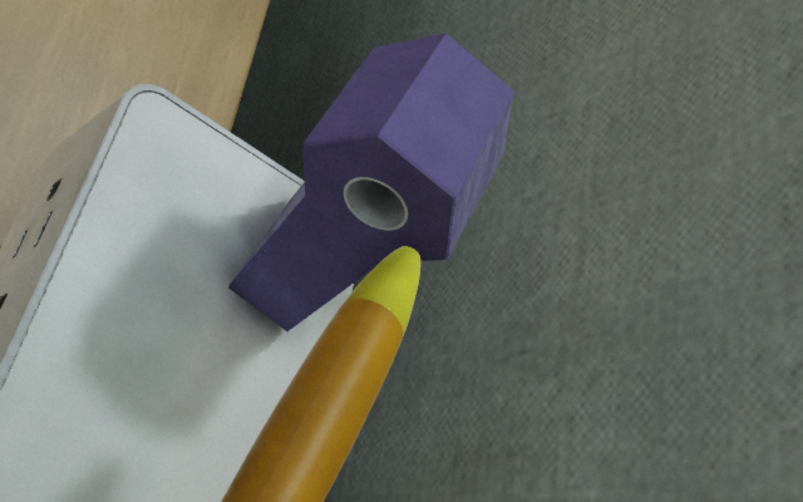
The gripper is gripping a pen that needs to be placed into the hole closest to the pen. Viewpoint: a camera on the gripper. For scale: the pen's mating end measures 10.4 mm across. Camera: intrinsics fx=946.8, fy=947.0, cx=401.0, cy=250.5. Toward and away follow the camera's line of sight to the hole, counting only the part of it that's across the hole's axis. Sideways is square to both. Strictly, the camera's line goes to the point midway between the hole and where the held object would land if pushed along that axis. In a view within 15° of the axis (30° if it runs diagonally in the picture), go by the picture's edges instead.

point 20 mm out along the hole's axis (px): (324, 284)
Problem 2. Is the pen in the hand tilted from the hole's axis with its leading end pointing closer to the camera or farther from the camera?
farther
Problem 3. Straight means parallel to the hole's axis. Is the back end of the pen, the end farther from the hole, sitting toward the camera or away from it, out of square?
Toward the camera
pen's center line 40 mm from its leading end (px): (304, 447)
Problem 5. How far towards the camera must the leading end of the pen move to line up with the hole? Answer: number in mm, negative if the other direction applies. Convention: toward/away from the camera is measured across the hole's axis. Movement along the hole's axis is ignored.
-5.9
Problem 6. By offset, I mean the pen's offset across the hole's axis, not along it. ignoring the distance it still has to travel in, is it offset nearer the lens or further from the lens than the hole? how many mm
nearer the lens, 5.9 mm
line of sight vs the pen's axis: 49.1°
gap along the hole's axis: 10.3 mm
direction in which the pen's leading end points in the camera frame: [0.37, -0.66, 0.65]
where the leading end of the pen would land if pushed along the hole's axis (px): (432, 213)
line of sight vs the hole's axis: 51.3°
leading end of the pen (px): (409, 254)
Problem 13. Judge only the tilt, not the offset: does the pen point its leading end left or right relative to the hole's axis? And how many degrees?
left, 0.6°
